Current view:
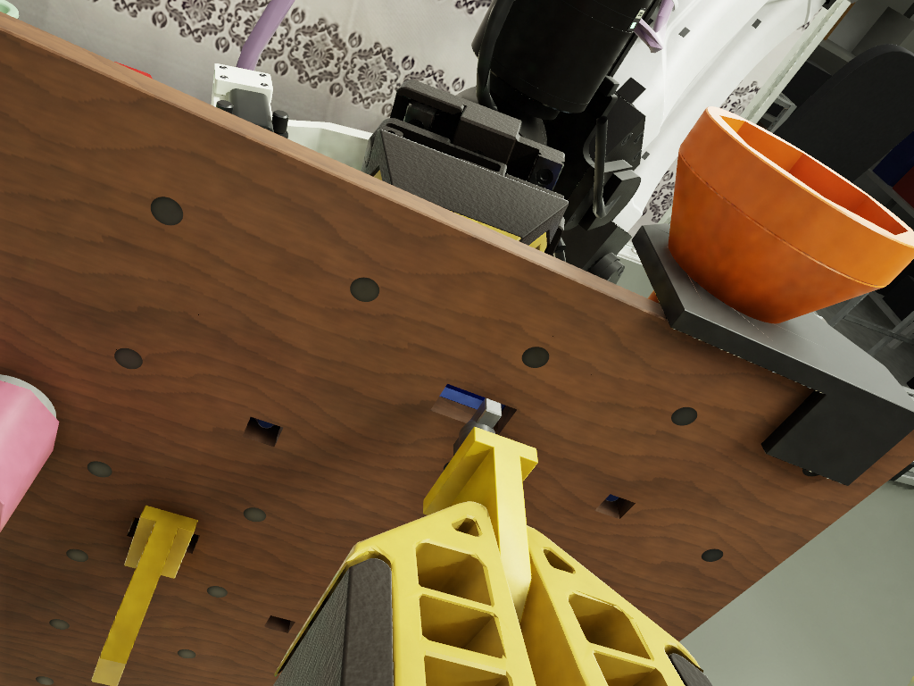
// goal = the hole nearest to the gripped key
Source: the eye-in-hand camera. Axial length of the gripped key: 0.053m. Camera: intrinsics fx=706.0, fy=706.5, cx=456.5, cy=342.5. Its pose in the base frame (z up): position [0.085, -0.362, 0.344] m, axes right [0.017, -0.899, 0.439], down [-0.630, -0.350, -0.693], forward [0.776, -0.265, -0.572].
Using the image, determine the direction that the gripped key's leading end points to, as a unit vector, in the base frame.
[1.00, 0.00, -0.04]
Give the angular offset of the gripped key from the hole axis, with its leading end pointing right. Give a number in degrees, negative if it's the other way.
0
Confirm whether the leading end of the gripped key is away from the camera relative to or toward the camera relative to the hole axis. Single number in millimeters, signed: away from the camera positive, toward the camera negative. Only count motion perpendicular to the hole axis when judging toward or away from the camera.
-2.7
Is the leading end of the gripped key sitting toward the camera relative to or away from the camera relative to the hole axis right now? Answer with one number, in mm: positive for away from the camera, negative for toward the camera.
-2.7
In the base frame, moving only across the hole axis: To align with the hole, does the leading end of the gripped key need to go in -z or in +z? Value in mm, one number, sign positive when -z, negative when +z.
+2.7
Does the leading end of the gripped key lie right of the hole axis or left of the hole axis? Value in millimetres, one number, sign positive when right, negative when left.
+0.6
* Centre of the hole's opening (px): (473,409)
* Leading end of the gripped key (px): (476,424)
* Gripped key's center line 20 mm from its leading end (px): (478,494)
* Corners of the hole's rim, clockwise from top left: (447,384), (516,409), (498,434), (430,409)
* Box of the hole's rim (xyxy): [430, 384, 516, 434]
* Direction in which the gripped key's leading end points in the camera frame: [0.00, -0.60, 0.80]
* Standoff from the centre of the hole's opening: 7.6 mm
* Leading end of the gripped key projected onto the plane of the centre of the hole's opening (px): (476,401)
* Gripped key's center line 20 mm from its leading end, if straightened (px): (478,495)
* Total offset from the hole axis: 2.8 mm
